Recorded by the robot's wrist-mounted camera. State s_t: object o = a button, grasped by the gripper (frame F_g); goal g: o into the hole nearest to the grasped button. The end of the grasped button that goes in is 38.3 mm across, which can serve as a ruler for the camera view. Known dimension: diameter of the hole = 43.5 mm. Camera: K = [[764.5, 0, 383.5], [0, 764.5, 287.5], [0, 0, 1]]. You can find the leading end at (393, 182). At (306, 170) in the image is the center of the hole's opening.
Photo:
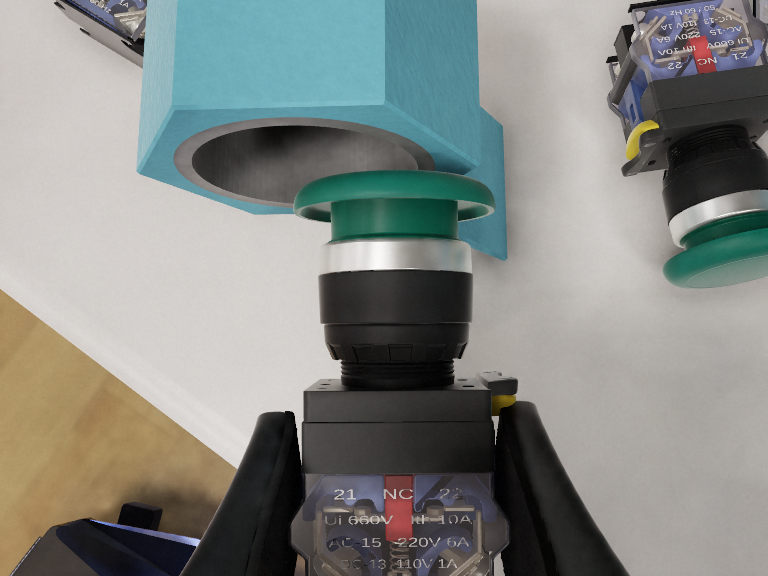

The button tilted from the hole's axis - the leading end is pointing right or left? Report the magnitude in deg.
1° left
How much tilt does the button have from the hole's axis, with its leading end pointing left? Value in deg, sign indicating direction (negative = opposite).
1
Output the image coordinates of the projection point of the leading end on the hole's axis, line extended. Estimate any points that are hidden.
(306, 187)
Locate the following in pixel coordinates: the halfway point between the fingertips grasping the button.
(397, 438)
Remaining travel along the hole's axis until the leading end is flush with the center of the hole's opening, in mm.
3.5 mm
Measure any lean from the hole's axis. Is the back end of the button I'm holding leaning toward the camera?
No.
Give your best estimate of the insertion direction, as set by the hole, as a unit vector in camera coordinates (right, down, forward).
[0.00, -0.98, 0.20]
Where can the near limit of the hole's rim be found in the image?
(299, 125)
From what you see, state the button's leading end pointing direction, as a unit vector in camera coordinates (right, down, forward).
[-0.01, -1.00, 0.04]
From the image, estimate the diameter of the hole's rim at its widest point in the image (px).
226
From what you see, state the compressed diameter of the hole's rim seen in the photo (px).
78
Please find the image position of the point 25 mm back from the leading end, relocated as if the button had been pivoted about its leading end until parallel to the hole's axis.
(394, 312)
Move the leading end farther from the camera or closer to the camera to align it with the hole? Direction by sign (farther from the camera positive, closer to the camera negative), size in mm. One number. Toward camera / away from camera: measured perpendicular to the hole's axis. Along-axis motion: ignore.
3.8
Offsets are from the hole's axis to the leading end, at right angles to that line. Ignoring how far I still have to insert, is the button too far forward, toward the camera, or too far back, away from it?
It's too far forward.
